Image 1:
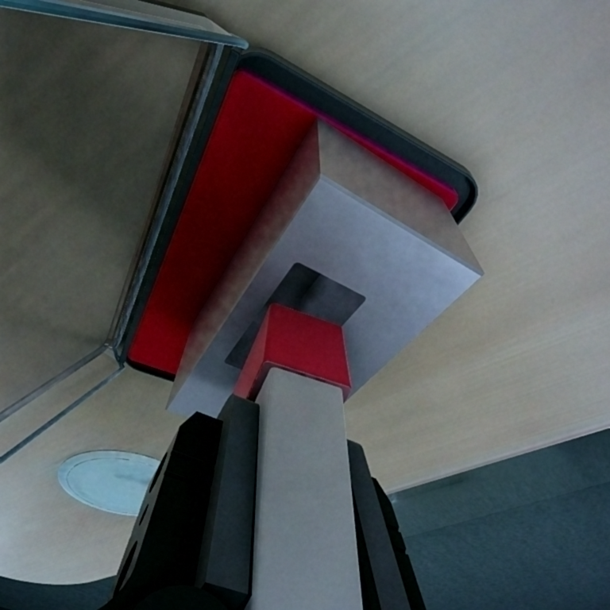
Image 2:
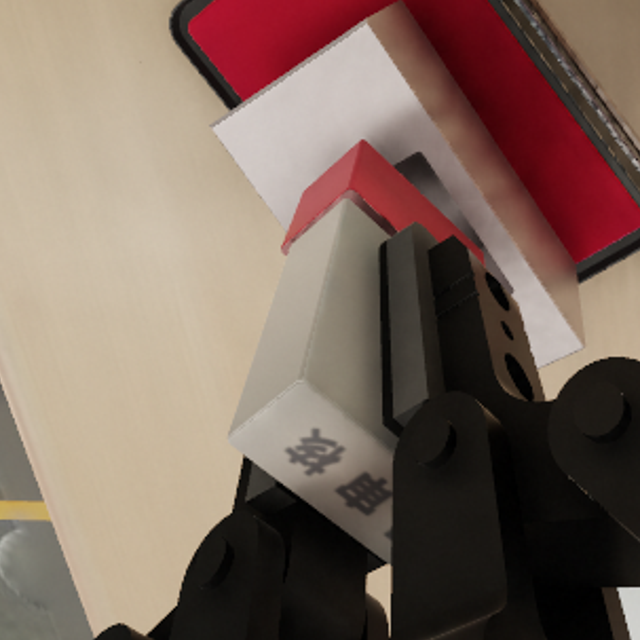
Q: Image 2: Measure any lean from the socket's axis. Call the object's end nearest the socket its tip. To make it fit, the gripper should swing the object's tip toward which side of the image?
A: Right
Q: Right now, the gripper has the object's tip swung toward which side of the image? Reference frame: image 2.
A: Left
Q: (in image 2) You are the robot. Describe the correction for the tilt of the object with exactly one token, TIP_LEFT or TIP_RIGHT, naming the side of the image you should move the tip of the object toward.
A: TIP_RIGHT
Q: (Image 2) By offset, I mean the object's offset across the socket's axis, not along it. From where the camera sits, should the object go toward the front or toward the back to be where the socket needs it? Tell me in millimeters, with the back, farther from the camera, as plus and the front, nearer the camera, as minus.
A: +3.4 mm
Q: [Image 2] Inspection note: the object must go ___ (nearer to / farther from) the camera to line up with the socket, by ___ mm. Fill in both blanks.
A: Farther from, 3.4 mm
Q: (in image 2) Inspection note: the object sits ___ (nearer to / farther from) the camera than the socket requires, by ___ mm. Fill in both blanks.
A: Nearer to, 3.4 mm
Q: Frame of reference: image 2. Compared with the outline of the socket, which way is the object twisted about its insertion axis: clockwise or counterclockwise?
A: It's twisted counterclockwise.
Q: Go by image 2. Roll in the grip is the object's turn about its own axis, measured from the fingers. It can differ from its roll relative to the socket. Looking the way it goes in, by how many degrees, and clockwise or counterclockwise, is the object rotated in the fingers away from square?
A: It's rotated 7° counterclockwise away from square.
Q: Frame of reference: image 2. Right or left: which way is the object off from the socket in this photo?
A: It's off to the left.
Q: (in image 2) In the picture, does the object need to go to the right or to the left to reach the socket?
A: It needs to go to the right.
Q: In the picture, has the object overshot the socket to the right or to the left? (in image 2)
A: It has overshot to the left.
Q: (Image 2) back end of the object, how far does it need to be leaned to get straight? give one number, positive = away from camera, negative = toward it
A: -2°
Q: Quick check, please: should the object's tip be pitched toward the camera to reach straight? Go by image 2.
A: No
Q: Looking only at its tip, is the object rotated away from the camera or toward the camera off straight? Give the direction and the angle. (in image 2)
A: Toward the camera, 2°
